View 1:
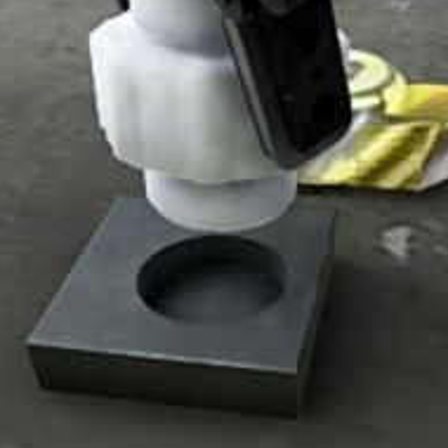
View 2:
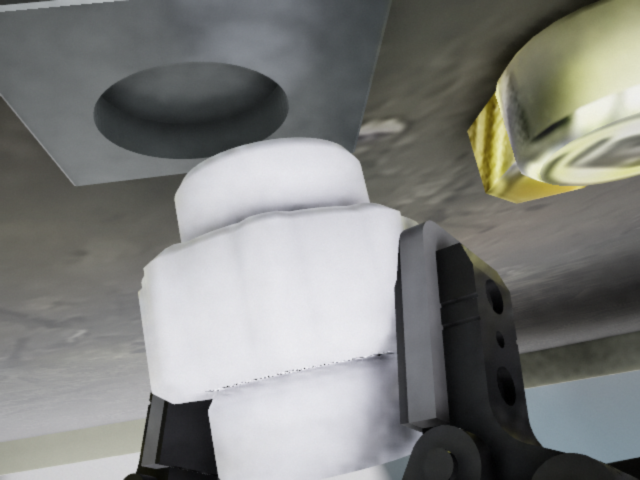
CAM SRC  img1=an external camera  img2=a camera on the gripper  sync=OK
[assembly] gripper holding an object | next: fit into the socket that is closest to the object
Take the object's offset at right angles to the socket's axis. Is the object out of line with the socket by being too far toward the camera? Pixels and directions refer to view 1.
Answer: No
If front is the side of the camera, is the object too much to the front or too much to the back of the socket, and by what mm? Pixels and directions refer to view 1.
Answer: Too much to the back, 14.3 mm.
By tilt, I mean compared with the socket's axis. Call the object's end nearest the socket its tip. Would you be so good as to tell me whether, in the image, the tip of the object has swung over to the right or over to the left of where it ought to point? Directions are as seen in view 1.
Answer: It has swung 2.7° over to the left.
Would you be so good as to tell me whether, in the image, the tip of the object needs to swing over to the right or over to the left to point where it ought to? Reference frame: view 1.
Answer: It needs to swing 2.7° over to the right.
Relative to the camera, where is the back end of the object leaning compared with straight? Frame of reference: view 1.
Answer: Away from the camera
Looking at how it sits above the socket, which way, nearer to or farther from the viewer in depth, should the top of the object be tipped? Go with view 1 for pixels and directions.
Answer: Toward the viewer
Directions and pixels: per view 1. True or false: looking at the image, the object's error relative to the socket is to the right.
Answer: True
